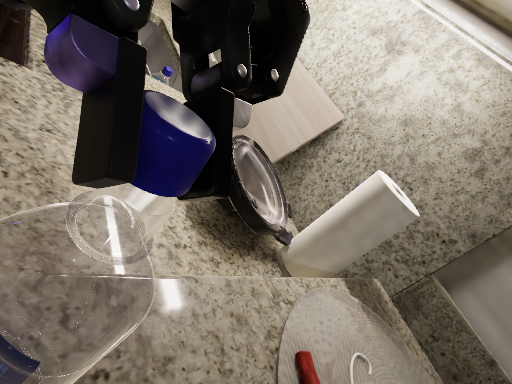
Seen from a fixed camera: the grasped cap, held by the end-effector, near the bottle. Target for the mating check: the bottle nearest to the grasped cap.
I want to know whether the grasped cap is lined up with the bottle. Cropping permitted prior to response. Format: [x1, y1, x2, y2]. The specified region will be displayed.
[20, 90, 200, 270]
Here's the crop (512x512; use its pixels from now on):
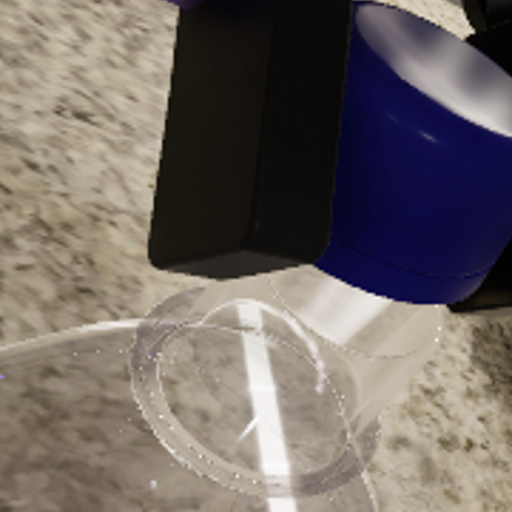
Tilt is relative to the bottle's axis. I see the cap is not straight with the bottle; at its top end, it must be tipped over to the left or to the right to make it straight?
It must be tipped to the right.
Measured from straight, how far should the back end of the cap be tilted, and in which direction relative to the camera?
4°, toward the camera
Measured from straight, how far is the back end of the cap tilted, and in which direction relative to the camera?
4°, away from the camera
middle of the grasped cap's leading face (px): [364, 214]
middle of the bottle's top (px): [353, 282]
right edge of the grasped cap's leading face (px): [478, 285]
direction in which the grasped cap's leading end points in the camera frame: [-0.59, 0.72, 0.37]
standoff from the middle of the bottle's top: 0.0087 m
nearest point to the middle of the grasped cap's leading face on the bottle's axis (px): [393, 234]
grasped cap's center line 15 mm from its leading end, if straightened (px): [439, 120]
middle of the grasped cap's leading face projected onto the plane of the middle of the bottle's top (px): [324, 263]
